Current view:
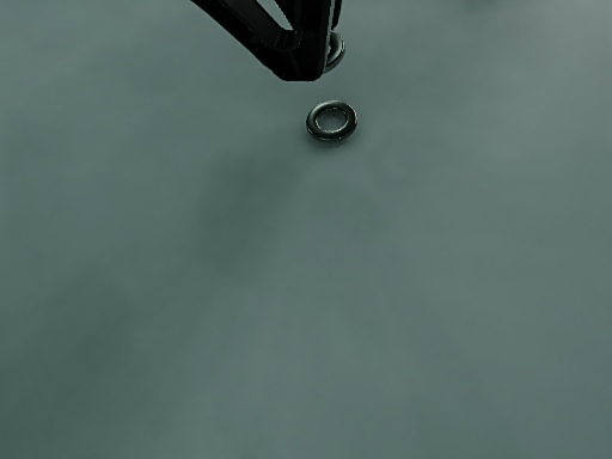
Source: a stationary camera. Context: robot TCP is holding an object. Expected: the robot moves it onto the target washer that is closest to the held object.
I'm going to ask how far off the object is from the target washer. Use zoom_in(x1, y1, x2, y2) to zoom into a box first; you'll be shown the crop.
zoom_in(250, 0, 400, 150)
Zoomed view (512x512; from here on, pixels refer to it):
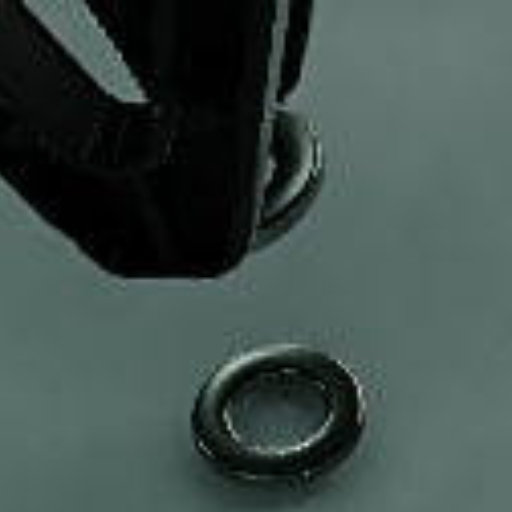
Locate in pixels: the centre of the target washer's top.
[277, 408]
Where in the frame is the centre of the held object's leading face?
[221, 190]
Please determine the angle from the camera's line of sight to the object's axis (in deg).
53
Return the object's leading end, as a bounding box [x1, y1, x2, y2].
[121, 115, 325, 269]
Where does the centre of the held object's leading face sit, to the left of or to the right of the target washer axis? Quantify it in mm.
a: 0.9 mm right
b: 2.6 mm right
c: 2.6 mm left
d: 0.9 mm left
c
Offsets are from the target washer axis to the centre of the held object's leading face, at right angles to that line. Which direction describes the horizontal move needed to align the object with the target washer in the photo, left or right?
Right
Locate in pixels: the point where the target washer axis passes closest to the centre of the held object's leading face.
[250, 190]
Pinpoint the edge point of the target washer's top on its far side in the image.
[267, 343]
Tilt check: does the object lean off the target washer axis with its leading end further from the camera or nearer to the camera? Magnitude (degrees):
1° nearer
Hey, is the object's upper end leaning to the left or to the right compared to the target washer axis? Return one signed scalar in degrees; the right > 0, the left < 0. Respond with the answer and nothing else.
-7
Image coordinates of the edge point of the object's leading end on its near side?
[230, 263]
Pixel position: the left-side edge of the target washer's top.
[190, 422]
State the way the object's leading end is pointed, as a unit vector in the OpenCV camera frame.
[0.27, 0.44, 0.86]
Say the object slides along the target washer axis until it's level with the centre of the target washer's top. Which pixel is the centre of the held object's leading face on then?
[253, 407]
